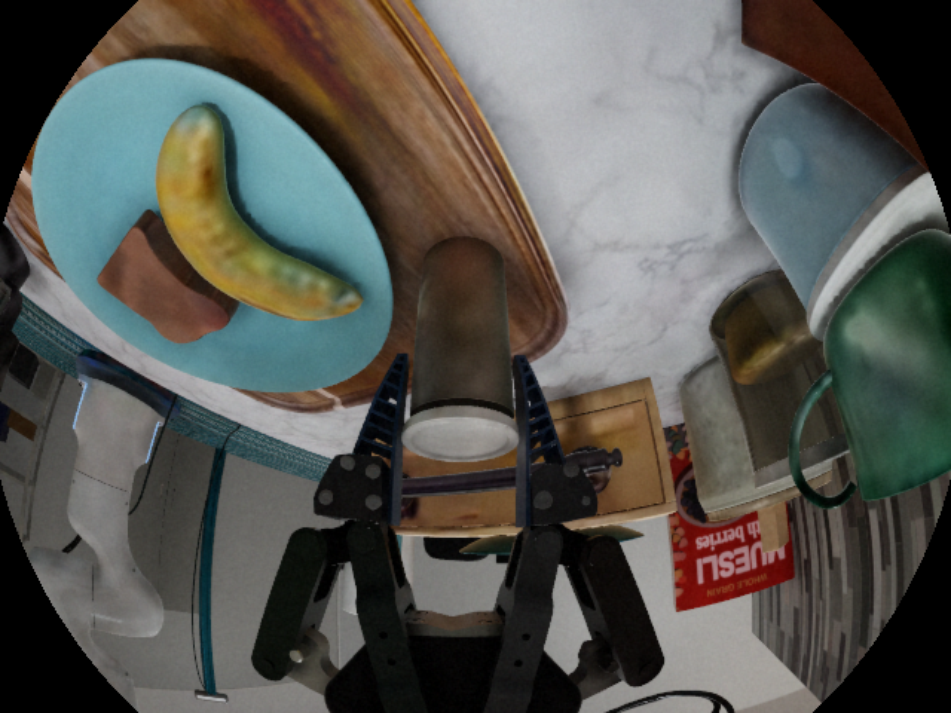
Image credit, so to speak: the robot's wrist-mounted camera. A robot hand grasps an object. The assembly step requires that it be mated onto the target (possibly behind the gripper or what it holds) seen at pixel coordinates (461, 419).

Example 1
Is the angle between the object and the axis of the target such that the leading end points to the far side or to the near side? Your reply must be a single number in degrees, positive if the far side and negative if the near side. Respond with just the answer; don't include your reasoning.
5
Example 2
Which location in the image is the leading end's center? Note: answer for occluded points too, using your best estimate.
[460, 431]
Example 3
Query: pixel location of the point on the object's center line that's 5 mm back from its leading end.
[460, 444]
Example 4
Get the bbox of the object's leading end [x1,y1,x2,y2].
[403, 404, 518, 451]
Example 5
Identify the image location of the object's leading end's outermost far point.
[460, 451]
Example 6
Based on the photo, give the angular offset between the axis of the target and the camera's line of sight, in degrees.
70°
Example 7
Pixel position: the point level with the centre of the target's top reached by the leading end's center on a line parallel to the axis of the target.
[460, 419]
